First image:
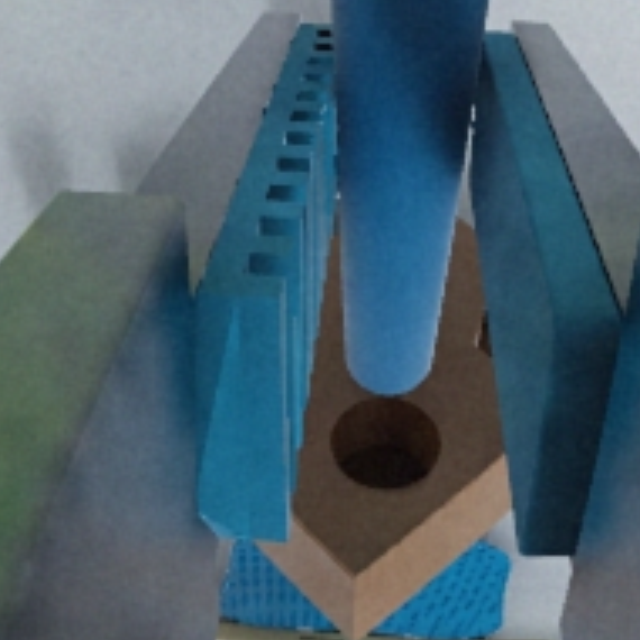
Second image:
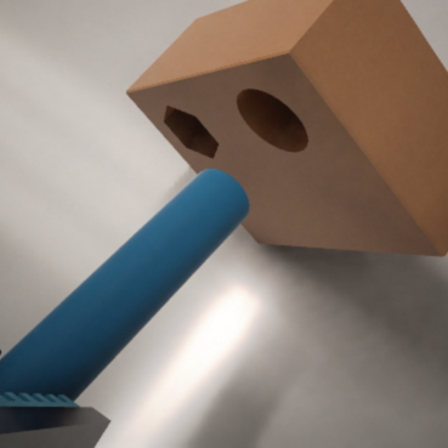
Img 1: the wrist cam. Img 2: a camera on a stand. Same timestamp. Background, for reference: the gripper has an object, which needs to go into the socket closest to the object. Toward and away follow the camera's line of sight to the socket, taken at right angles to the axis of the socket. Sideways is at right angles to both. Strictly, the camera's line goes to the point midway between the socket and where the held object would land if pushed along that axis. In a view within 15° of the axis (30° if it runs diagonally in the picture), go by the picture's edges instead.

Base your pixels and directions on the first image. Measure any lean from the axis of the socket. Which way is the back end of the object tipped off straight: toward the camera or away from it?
The back end is tipped toward the camera.

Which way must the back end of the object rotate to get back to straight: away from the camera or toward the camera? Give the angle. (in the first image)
Away from the camera, 15°

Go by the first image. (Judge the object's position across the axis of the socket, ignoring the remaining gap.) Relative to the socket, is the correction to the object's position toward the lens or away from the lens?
Toward the lens

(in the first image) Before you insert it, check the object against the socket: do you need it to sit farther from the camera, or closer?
Closer

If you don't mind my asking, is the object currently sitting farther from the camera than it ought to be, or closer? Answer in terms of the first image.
farther
